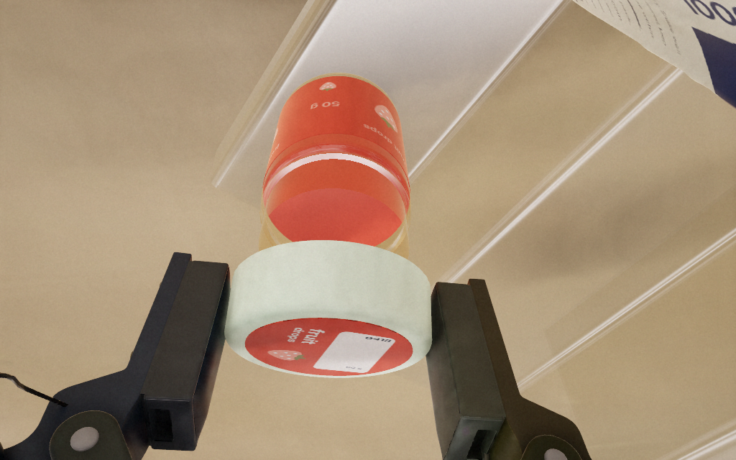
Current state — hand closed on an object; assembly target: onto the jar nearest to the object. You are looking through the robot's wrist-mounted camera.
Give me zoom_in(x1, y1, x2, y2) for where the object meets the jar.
zoom_in(180, 160, 470, 450)
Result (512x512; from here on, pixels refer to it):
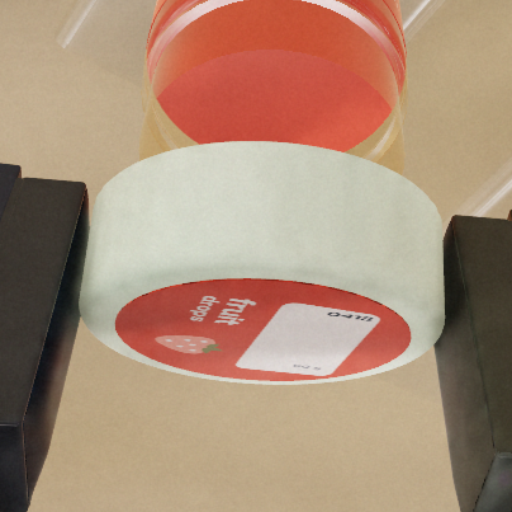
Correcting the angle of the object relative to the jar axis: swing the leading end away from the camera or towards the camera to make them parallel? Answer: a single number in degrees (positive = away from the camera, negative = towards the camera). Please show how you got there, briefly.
If it were straight, the object would be seen about 44° from end-on
It's seen about 65° from end-on
Its tail end leans 65 - 44 = 21° away from the camera, so its leading end points towards the camera
Answer: 21
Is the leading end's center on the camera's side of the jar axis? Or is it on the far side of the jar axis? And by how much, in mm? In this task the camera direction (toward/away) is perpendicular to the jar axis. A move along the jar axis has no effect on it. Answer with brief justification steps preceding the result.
Leading end at (269, 227), jar at (272, 161)
Gap along the axis ≈ 19.4 mm
Pushed straight on, it lands at (273, 150)
Its miss has a component of 10.4 px towards the camera
Scale that way ≈ 4.33 px/mm
Offset = 10.4 / 4.33 = 2.4 mm
Answer: Camera's side, 2.4 mm
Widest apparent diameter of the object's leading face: 349 px
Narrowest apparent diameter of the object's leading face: 152 px
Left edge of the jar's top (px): (137, 152)
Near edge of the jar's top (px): (279, 49)
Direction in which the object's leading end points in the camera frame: [0.02, -0.85, 0.53]
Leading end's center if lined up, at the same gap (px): (267, 238)
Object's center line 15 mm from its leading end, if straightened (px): (264, 299)
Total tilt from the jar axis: 20 deg
